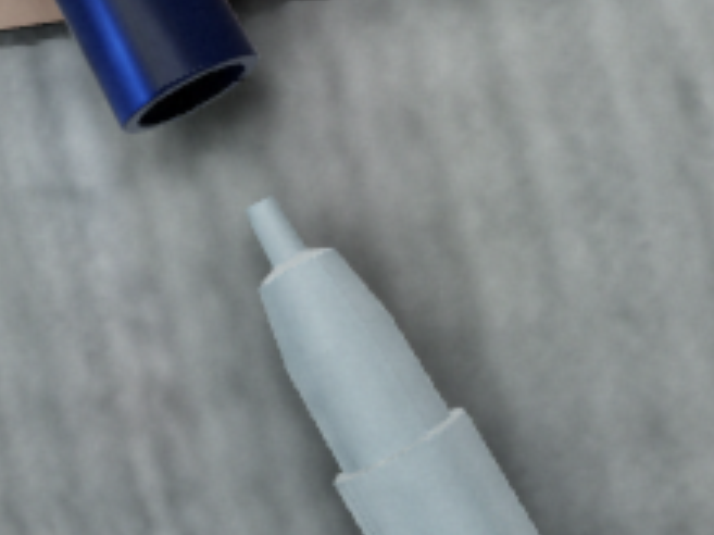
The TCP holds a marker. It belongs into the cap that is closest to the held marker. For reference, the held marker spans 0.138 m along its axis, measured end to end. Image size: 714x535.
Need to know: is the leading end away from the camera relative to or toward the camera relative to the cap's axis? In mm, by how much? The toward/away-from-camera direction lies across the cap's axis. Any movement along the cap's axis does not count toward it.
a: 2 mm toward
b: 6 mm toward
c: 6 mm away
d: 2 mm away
d
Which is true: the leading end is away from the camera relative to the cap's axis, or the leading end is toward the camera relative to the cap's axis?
away
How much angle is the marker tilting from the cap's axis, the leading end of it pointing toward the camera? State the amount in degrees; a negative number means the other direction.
0
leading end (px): (258, 203)
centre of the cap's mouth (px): (192, 95)
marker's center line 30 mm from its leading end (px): (417, 477)
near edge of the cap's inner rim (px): (185, 83)
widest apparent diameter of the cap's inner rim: 123 px
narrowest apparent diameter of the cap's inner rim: 26 px
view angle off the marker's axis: 83°
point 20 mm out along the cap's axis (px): (296, 280)
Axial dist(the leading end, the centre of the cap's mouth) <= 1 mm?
no
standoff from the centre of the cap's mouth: 12 mm
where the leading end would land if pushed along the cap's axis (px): (198, 97)
